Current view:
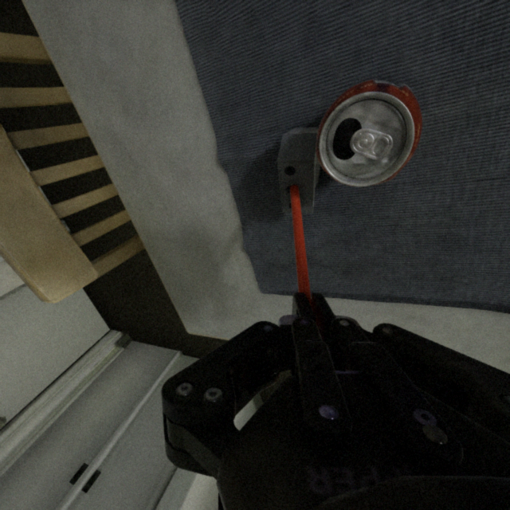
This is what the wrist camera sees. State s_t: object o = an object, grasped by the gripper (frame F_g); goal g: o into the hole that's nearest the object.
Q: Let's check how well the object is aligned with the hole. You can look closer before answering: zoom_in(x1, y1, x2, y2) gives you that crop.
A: zoom_in(250, 140, 350, 240)
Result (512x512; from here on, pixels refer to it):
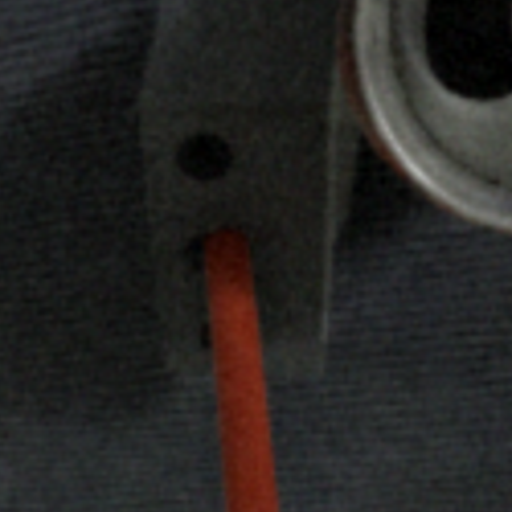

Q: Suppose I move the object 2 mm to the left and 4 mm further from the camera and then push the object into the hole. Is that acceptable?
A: No. Tilt the object's back end 9° to the left, pivoting on its leading end. Then make that move, and guide it straight in.
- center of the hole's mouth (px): [210, 253]
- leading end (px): [225, 243]
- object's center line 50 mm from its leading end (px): [246, 448]
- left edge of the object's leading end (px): [203, 242]
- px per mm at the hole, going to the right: 5.4
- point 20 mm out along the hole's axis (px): [198, 329]
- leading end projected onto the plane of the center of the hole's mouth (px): [226, 240]
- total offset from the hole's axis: 4 mm
